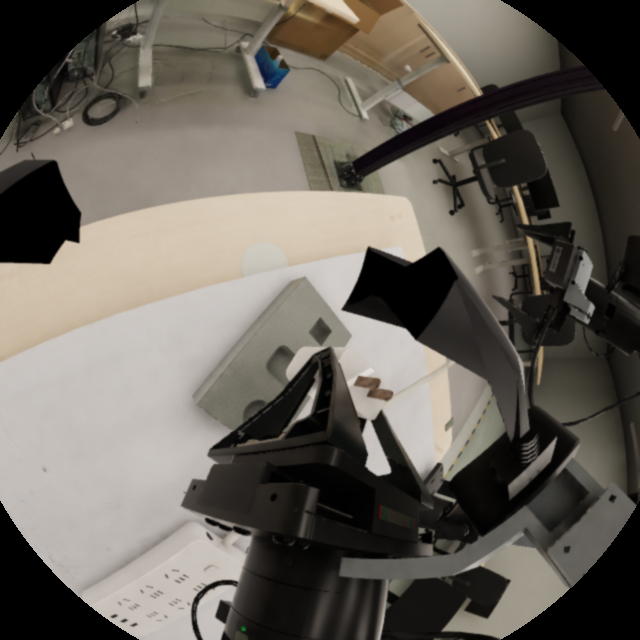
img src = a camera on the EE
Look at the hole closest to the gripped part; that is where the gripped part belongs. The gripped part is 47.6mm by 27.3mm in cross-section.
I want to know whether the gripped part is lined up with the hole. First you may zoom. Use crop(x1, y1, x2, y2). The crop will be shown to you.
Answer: crop(190, 250, 420, 480)
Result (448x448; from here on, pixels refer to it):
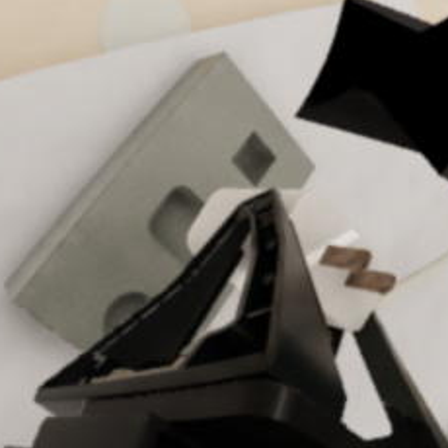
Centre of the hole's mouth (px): (196, 237)
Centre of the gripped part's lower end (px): (242, 248)
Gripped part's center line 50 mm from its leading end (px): (339, 266)
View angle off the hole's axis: 32°
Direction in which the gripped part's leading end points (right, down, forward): [-0.57, 0.07, 0.81]
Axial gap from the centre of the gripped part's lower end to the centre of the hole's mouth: 45.7 mm
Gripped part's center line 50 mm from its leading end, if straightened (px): (344, 270)
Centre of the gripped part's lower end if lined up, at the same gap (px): (259, 252)
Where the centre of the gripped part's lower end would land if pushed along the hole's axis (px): (182, 233)
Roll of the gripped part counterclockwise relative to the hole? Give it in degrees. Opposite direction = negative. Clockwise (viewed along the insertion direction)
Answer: 5
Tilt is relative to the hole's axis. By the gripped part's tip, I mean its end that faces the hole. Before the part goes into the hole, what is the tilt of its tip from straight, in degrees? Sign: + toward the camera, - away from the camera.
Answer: -3°
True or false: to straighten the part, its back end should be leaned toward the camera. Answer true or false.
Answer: false
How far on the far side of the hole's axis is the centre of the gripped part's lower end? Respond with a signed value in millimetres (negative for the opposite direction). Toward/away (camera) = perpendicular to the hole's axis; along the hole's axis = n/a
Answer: -7.8
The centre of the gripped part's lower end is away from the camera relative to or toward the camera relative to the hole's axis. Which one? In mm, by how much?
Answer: Toward, 7.8 mm
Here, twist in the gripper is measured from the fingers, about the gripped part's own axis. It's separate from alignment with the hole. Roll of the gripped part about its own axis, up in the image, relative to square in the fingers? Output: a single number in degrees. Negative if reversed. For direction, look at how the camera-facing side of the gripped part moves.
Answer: -5
